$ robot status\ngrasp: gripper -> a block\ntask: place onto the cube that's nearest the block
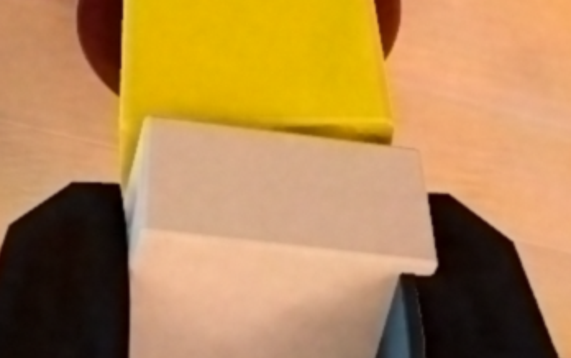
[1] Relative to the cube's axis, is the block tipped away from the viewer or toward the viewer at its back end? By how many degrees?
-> 1° away
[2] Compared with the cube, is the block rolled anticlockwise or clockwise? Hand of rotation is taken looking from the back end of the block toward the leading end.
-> clockwise
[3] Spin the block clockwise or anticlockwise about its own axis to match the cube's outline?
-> anticlockwise
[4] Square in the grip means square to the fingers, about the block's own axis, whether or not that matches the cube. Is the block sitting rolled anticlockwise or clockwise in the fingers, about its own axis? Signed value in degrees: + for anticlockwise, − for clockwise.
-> -8
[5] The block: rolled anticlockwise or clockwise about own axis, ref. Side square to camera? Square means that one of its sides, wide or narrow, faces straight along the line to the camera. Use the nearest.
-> clockwise
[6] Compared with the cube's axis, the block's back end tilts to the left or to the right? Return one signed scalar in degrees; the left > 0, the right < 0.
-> 2
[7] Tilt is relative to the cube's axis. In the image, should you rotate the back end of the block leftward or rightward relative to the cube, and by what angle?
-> Rightward, 2°
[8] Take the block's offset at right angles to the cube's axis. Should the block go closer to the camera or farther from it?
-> Farther
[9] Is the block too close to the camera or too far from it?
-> Too close
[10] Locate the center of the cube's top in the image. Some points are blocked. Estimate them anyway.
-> (252, 211)
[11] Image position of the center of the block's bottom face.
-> (255, 213)
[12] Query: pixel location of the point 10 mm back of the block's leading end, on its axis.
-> (257, 294)
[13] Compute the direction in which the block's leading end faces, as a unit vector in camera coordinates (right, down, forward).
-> [-0.02, -0.70, 0.71]
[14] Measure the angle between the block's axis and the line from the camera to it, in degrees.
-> 54
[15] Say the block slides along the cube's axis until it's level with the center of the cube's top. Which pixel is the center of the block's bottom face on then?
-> (254, 200)
